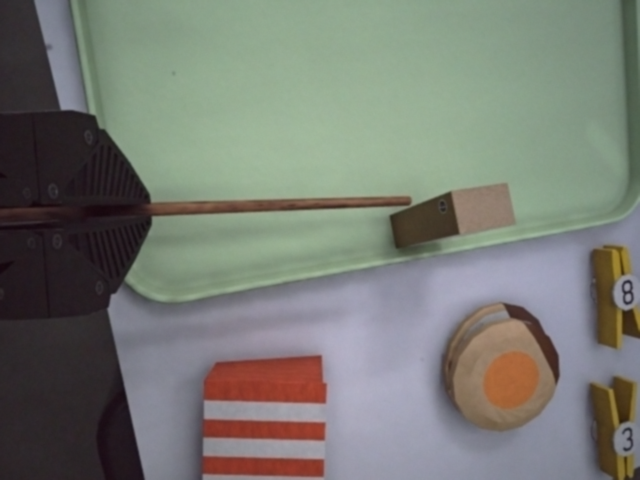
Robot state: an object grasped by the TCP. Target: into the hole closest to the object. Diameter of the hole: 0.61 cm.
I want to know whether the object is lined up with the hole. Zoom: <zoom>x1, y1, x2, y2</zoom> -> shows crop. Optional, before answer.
<zoom>360, 140, 480, 260</zoom>
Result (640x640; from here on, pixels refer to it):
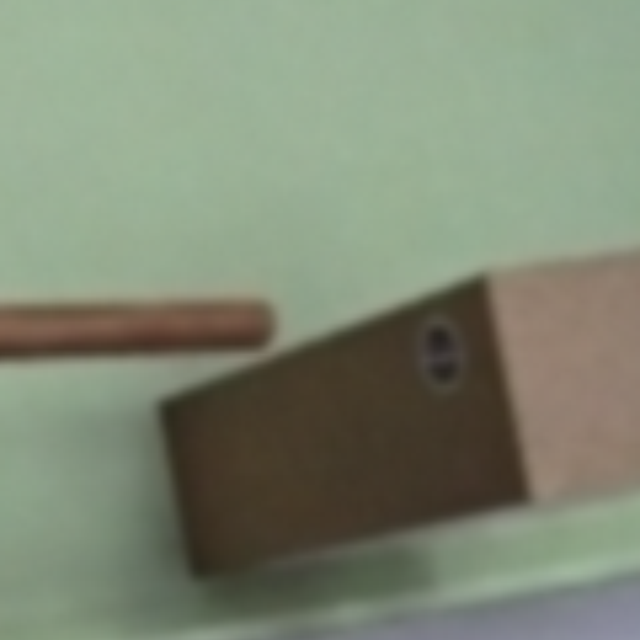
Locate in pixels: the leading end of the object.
(266, 324)
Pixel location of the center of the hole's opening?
(440, 355)
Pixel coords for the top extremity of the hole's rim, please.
(436, 323)
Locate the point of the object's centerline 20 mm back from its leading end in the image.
(80, 330)
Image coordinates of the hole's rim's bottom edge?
(445, 386)
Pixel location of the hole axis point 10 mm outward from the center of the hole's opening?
(349, 369)
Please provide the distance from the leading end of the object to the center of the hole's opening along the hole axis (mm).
13.7 mm
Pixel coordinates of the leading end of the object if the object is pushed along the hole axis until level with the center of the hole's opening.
(389, 306)
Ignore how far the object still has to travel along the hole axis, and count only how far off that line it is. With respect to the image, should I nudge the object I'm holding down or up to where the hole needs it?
down
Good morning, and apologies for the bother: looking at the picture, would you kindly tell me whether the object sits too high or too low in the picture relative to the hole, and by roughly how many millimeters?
Too high, by 5.4 mm
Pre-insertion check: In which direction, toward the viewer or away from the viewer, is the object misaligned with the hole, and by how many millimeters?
Away from the viewer, 8.0 mm
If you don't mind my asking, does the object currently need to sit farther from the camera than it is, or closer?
closer
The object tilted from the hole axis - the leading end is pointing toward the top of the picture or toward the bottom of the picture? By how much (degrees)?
Down, 6 degrees
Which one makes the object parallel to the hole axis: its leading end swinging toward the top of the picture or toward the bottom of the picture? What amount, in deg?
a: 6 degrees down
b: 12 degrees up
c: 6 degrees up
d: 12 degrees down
c
